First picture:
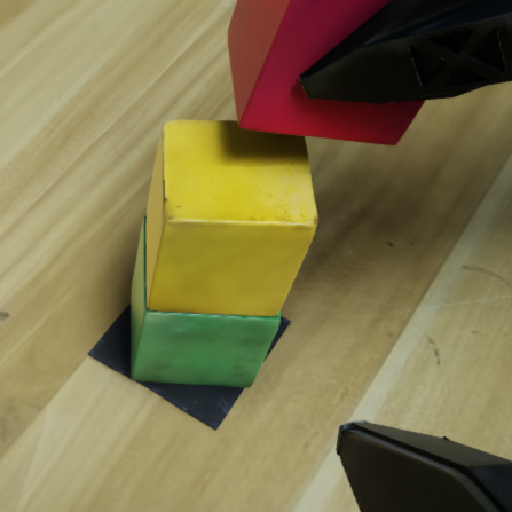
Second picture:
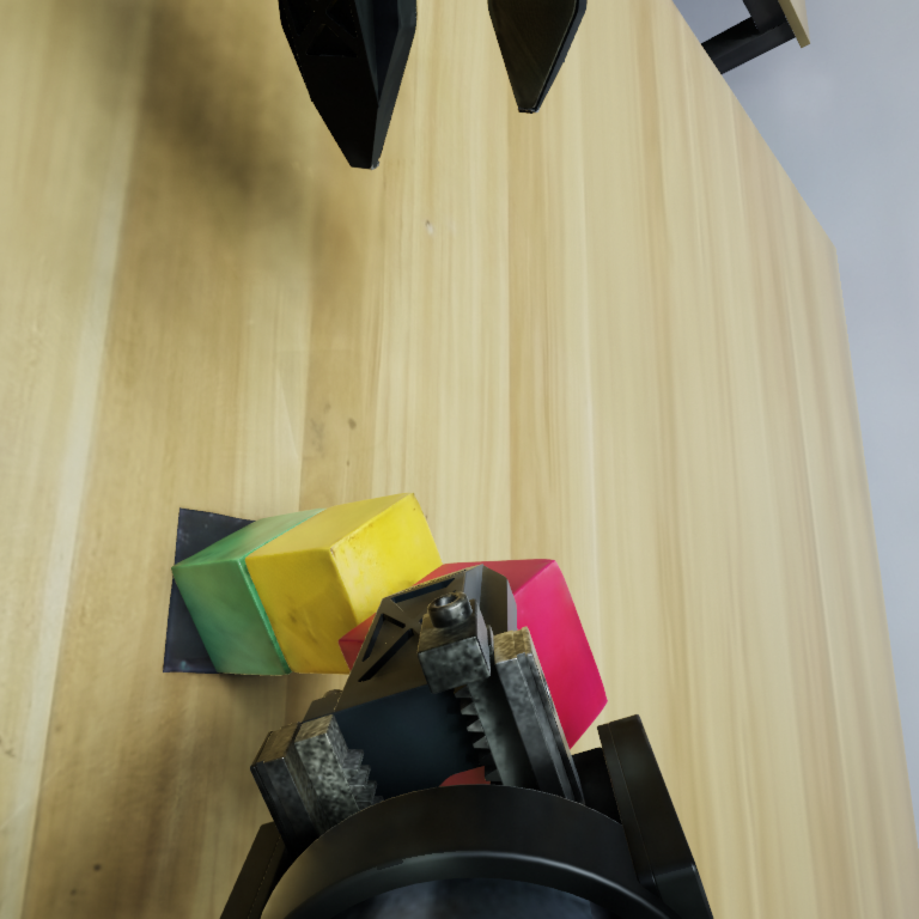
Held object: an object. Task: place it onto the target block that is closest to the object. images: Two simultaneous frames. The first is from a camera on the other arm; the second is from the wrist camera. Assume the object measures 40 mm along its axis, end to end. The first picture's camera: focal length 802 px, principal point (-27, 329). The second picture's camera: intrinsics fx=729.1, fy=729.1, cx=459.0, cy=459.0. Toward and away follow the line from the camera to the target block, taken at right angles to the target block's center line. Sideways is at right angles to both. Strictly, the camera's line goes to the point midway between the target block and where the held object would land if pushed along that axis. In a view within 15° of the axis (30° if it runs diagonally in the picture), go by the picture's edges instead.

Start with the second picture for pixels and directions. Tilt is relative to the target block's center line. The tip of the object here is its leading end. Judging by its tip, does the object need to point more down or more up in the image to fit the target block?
down

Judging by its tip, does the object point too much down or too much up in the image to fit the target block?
up

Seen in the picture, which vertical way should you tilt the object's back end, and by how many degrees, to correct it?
Up, 3°

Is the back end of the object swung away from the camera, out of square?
No

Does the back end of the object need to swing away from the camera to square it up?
Yes

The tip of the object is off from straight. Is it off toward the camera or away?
away

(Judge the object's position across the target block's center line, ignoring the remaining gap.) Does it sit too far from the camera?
No.

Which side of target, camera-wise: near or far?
Near.

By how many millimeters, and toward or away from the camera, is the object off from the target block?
6 mm toward the camera.

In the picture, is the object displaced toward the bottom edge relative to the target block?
Yes
